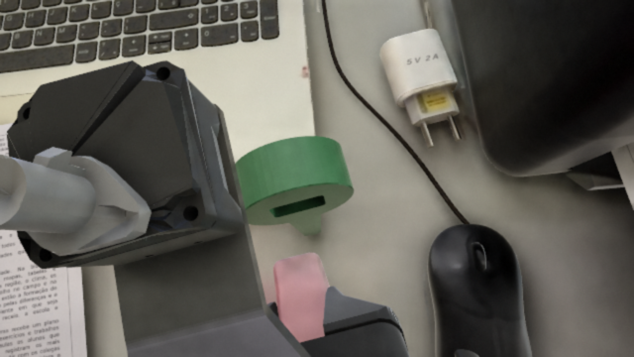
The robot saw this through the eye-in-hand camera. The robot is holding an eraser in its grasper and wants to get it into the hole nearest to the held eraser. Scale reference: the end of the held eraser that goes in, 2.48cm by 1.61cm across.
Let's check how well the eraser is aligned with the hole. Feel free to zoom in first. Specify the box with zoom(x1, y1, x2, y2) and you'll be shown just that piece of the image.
zoom(190, 127, 420, 357)
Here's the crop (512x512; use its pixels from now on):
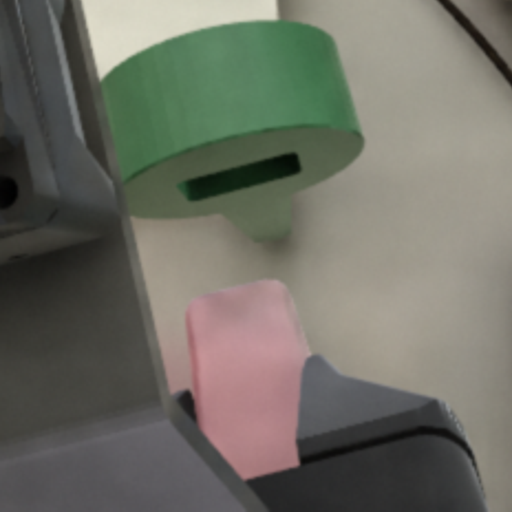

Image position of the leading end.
[235, 290]

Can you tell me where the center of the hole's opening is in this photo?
[241, 178]

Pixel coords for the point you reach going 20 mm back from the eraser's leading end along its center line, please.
[256, 383]

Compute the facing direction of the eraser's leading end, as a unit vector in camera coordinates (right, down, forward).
[-0.24, -0.92, 0.31]

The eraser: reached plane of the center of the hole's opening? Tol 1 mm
no

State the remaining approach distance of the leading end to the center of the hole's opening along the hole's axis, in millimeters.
24.2 mm

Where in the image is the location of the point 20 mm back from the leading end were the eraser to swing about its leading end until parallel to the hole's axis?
[256, 383]

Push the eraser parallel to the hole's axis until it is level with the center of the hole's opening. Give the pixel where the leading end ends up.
[210, 184]

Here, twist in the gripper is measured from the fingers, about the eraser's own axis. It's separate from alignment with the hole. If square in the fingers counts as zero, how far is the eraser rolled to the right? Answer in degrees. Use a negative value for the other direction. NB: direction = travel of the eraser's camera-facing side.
4.7

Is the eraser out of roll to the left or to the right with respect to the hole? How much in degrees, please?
1.8 degrees right

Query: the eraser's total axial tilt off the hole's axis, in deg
0.8
